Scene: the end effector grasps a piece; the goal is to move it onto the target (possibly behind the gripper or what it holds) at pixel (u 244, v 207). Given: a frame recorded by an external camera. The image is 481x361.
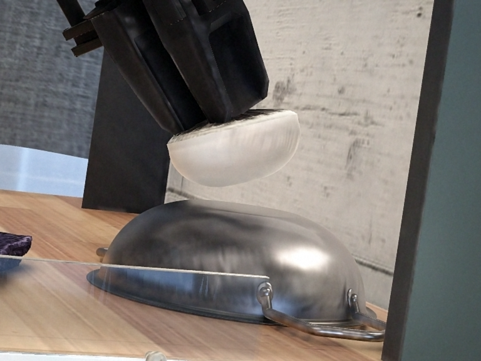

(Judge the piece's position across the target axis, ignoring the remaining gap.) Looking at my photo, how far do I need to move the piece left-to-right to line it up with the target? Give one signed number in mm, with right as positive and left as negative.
+1.5 mm

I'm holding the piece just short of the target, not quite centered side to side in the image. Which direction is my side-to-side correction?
Rightward.

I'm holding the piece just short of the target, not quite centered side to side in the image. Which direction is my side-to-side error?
Leftward.

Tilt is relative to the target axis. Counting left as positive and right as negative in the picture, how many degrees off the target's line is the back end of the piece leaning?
20°

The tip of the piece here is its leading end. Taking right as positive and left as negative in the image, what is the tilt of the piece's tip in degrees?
20°

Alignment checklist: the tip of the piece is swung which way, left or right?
right
